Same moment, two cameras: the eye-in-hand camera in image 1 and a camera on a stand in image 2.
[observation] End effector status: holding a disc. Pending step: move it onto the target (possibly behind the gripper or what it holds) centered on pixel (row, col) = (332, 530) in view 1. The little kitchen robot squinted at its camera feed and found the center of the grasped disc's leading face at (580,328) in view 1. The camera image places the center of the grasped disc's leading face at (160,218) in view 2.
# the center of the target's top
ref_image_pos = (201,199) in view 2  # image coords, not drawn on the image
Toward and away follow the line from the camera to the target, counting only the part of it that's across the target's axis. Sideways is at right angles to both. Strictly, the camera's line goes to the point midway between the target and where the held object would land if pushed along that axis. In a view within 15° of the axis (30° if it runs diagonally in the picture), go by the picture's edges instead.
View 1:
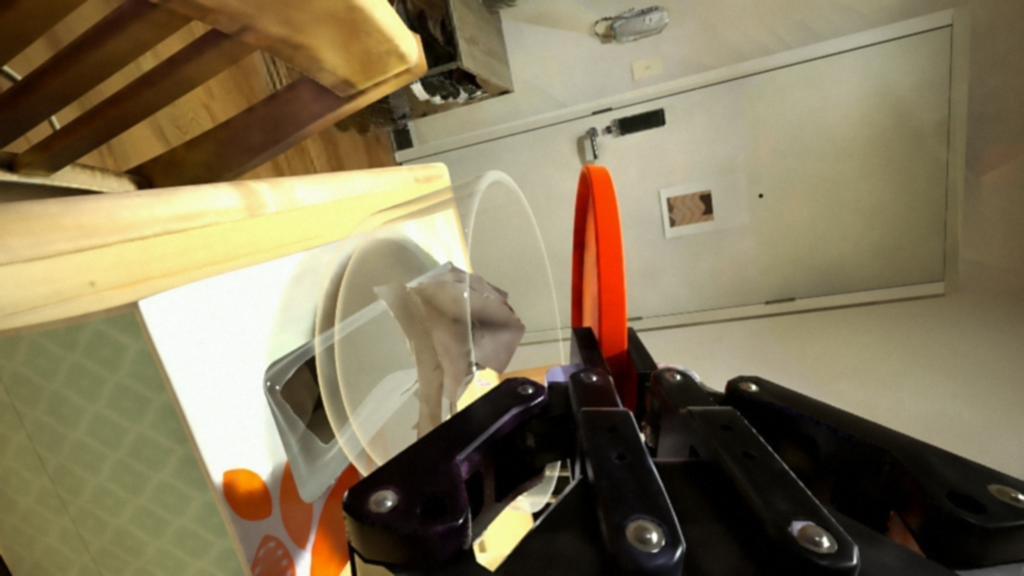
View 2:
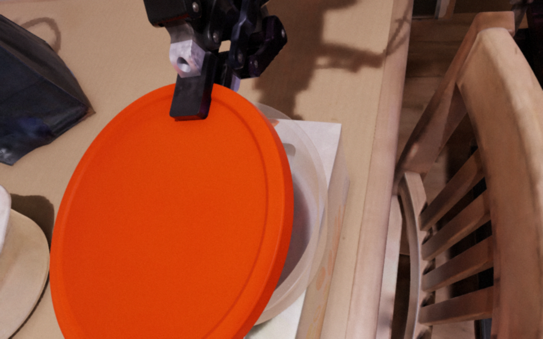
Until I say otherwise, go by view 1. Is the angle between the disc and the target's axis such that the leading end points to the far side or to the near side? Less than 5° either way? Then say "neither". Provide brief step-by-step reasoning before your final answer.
If it were straight, the disc would be seen about 82° from end-on
It's seen about 94° from end-on
Its back end leans 94 - 82 = 12° to the far side, so its leading end points to the near side
Answer: Near side
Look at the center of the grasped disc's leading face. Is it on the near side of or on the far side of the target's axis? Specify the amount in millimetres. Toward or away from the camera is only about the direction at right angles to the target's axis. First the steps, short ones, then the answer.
View 1: leading end at (580,328), target at (530,332)
View 2: leading end at (160,218), target at (201,199)
Let g be the gap along the axis, d the offset away from view 1's camera, and s the offset downward in view 1
s ≈ 0.7 mm
In view 1 it looks 25.2 mm out along the axis: 0.97 g + 0.25 d = 25.2
In view 2 it looks 22.1 mm across the axis (down is positive): 0.99 d + 0.14 s = 22.1
Solving: g = 20.3 mm, d = 22.2 mm
Answer: 22.2 mm to the far side
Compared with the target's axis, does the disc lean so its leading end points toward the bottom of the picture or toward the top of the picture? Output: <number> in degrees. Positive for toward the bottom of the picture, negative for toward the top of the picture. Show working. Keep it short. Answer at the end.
Leading end at (580,328)
10 mm back along its center line: (600,328)
If it were straight, that would be at (600,326)
The difference has a component of 2.4 px toward the bottom of the picture
At about 2.02 px/mm, that's 2.4 / 2.02 = 1.2 mm
Its back end leans asin(1.2 / 10) = 7° that way, so its leading end points toward the top of the picture
Answer: -7
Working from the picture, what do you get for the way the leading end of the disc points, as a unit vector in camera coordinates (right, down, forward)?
[-1.00, 0.00, 0.07]
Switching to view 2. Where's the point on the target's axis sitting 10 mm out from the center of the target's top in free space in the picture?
(194,192)
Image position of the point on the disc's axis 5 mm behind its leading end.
(154,216)
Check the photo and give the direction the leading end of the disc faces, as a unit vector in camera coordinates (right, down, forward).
[0.46, 0.31, 0.83]
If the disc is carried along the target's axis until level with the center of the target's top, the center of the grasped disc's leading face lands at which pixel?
(178,229)
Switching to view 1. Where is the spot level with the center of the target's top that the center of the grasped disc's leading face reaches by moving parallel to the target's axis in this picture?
(541,332)
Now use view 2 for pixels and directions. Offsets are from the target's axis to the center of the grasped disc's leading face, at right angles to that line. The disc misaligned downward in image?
Yes
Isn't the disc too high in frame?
No
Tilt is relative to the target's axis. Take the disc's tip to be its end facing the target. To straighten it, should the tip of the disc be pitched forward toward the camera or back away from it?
The tip should be pitched back away from the camera.
